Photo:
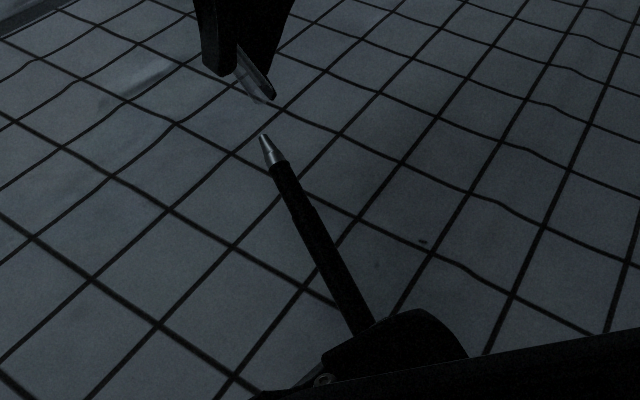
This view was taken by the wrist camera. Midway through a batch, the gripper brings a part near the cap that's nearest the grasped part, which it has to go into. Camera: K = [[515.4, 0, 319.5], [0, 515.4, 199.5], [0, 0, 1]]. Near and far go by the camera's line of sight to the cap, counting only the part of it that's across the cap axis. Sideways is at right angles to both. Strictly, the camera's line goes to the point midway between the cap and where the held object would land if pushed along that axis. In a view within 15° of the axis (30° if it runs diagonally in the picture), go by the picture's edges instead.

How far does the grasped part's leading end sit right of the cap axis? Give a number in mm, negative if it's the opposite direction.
-9.9
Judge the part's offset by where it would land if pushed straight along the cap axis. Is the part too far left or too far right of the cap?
left
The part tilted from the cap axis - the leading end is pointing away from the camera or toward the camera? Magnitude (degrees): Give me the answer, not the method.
toward, 12 degrees
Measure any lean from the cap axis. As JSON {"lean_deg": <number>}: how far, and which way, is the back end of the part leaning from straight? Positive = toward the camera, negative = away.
{"lean_deg": -12}
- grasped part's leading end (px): (262, 136)
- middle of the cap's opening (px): (262, 94)
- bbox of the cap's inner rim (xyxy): [252, 85, 272, 103]
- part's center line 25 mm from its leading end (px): (289, 187)
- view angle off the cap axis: 42 degrees
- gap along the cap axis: 20.5 mm
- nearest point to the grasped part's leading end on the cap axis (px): (284, 123)
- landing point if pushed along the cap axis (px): (241, 106)
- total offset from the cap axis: 10.0 mm
